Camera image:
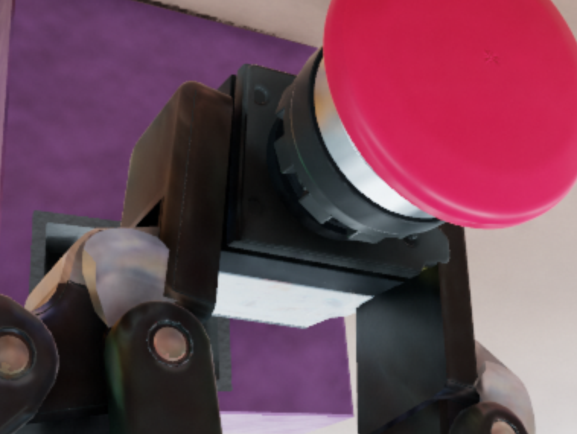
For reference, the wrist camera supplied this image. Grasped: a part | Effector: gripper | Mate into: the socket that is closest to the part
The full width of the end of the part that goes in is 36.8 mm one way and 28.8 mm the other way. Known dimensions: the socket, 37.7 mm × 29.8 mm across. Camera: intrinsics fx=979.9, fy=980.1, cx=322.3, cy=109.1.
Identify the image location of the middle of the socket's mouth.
[134, 302]

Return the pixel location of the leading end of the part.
[226, 241]

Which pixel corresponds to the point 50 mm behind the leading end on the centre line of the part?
[365, 145]

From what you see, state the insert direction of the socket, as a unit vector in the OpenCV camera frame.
[-0.55, 0.42, 0.73]

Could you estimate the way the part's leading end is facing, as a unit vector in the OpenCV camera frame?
[-0.48, 0.38, 0.79]

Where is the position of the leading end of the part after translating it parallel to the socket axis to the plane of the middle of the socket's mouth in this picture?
[156, 289]

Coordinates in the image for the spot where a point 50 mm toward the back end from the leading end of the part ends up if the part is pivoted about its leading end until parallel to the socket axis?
[387, 133]

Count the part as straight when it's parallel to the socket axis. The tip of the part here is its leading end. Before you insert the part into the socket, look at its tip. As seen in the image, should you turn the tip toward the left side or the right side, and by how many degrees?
The left side, 4 degrees

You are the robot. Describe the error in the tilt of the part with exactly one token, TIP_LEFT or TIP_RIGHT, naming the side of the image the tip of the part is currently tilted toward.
TIP_RIGHT

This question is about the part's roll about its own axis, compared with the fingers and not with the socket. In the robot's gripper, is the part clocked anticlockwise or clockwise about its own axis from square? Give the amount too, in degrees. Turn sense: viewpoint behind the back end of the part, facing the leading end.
Anticlockwise, 8°

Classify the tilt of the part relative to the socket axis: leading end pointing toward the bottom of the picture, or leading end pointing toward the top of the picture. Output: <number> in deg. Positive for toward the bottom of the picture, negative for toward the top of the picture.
-4

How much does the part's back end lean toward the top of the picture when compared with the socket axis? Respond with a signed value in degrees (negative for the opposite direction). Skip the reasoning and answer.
-4

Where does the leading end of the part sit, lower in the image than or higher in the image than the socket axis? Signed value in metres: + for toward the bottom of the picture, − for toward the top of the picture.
-0.0037

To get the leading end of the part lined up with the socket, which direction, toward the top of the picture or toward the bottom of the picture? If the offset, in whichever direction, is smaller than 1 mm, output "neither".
Down

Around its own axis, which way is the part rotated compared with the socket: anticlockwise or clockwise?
Clockwise
